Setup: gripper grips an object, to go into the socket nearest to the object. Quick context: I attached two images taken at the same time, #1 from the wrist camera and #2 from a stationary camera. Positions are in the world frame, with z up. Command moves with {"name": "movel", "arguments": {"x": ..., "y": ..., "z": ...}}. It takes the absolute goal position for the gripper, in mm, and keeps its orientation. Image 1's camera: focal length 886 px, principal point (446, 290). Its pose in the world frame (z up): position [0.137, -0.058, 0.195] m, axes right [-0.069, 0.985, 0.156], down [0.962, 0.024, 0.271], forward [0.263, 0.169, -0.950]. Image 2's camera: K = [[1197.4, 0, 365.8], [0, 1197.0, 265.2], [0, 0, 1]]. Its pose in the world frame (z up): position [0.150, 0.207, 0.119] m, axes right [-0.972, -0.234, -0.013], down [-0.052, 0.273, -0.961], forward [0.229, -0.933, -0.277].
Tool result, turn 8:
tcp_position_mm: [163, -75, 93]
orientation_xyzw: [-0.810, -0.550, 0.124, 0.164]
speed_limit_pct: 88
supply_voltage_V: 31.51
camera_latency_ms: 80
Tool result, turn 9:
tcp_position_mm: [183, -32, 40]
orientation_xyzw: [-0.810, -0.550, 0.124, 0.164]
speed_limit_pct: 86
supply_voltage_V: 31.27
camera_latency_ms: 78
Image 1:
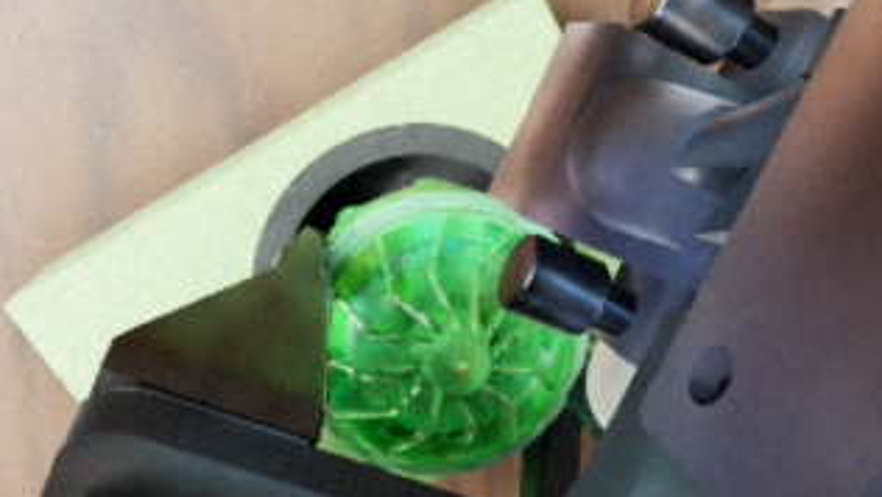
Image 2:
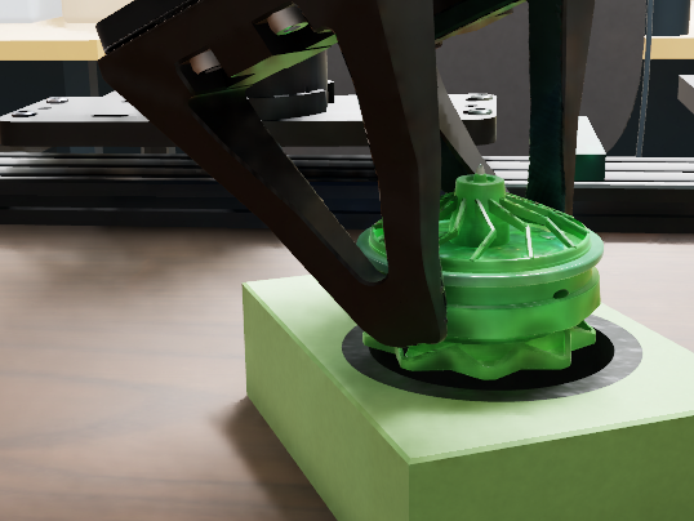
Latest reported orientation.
[-0.810, -0.550, 0.124, 0.164]
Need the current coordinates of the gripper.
[183, -32, 40]
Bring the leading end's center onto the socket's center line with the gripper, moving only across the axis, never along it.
{"name": "movel", "arguments": {"x": 180, "y": -33, "z": 40}}
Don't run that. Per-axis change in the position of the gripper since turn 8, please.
[20, 43, -53]
